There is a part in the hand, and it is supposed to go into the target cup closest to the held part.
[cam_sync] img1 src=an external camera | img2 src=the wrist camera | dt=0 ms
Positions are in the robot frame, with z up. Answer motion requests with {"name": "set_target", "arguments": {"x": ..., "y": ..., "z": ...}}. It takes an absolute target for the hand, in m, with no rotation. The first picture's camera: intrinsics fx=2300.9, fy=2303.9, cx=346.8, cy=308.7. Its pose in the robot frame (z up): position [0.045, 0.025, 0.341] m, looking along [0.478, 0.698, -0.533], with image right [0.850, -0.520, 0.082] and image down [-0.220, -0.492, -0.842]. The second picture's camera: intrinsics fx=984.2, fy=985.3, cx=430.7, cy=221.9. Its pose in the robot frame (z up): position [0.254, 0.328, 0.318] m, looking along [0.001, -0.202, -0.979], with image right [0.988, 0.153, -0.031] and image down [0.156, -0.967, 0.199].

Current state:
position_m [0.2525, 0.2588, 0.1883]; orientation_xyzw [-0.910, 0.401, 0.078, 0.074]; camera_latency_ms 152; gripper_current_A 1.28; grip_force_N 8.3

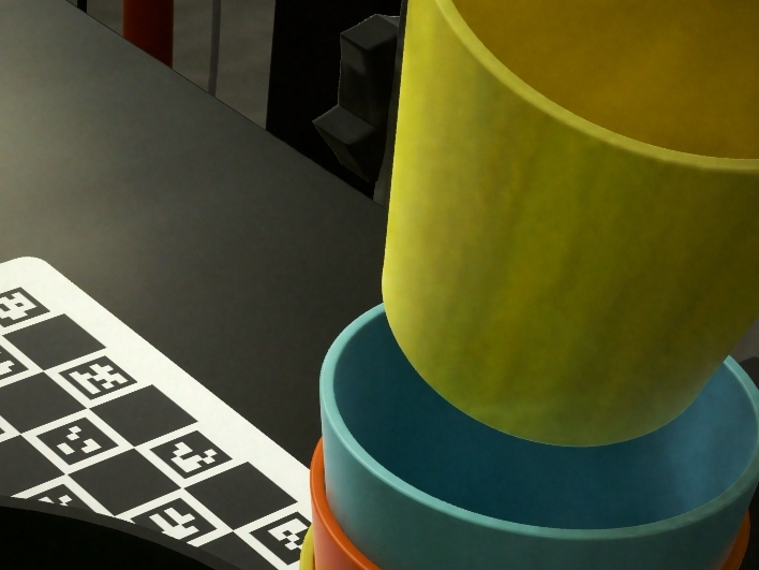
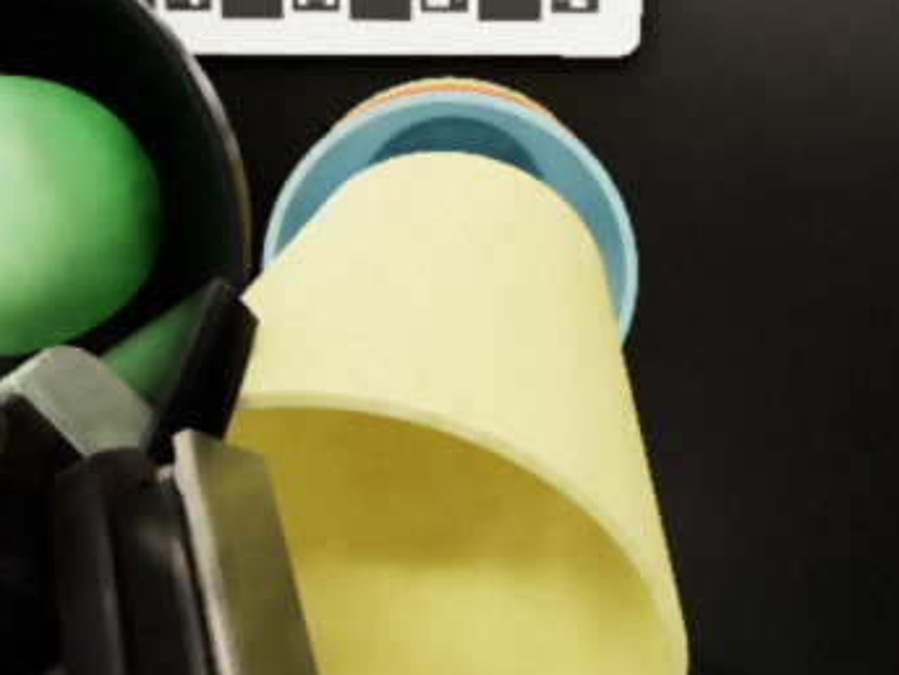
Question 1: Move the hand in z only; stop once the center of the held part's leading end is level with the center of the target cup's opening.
{"name": "set_target", "arguments": {"x": 0.2525, "y": 0.2588, "z": 0.1729}}
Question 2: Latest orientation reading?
[-0.910, 0.401, 0.078, 0.074]
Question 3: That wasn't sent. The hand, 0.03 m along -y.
{"name": "set_target", "arguments": {"x": 0.2525, "y": 0.2288, "z": 0.1883}}
